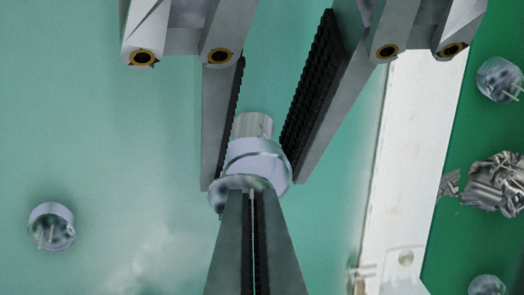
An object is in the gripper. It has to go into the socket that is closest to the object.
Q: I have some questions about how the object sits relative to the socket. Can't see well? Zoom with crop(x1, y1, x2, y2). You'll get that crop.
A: crop(150, 110, 310, 270)
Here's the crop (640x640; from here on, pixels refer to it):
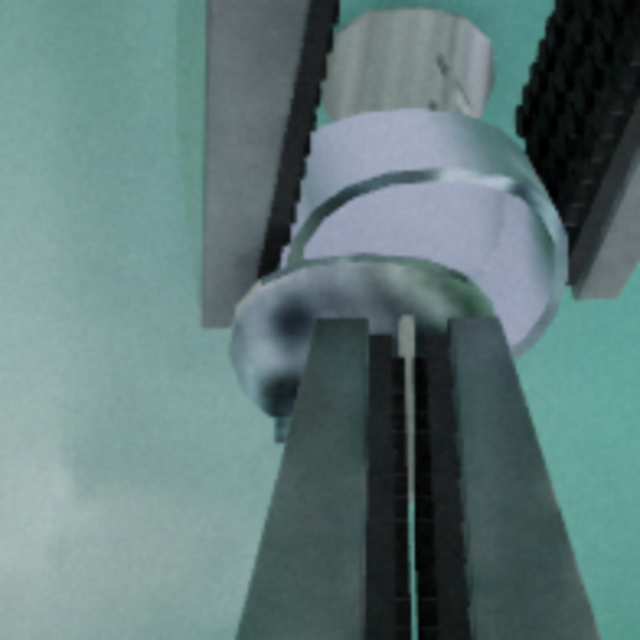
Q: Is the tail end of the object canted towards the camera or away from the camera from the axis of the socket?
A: Away
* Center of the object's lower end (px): (365, 342)
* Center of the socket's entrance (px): (427, 278)
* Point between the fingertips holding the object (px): (409, 449)
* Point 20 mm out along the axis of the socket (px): (478, 397)
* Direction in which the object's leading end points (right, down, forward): [-0.03, -0.58, 0.81]
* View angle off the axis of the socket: 32.8 degrees
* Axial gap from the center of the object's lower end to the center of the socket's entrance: 7 mm
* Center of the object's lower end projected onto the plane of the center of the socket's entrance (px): (352, 304)
